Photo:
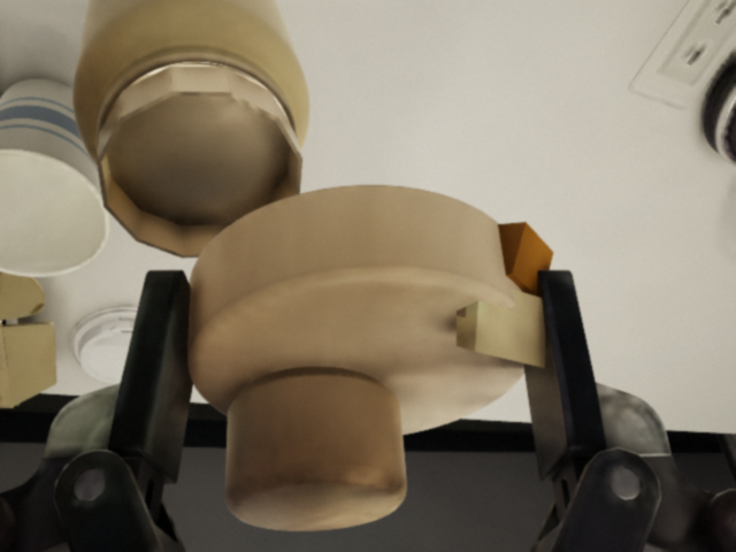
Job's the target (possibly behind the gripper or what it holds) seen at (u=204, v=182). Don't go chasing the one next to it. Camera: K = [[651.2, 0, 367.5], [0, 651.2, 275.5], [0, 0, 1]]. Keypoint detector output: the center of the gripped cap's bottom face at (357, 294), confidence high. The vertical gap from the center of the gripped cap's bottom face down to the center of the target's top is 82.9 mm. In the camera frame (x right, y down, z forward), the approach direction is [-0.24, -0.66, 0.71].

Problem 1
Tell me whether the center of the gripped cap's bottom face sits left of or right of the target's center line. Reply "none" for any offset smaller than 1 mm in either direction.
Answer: Right

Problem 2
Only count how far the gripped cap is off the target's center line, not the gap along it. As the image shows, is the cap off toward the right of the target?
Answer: Yes

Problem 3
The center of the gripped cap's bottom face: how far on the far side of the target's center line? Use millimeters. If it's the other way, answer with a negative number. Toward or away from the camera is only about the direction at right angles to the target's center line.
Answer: -17.0

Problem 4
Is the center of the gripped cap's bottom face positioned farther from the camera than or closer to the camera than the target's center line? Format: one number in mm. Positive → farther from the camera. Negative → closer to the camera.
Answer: -17.0

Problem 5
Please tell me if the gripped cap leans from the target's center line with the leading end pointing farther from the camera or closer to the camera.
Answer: Closer

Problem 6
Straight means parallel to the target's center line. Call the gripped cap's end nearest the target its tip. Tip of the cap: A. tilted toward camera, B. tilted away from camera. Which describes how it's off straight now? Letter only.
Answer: A

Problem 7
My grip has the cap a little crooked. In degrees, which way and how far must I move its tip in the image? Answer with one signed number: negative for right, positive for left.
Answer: 10°
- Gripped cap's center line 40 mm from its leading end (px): (371, 461)
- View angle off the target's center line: 34°
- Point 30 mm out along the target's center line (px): (210, 238)
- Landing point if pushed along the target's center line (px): (299, 119)
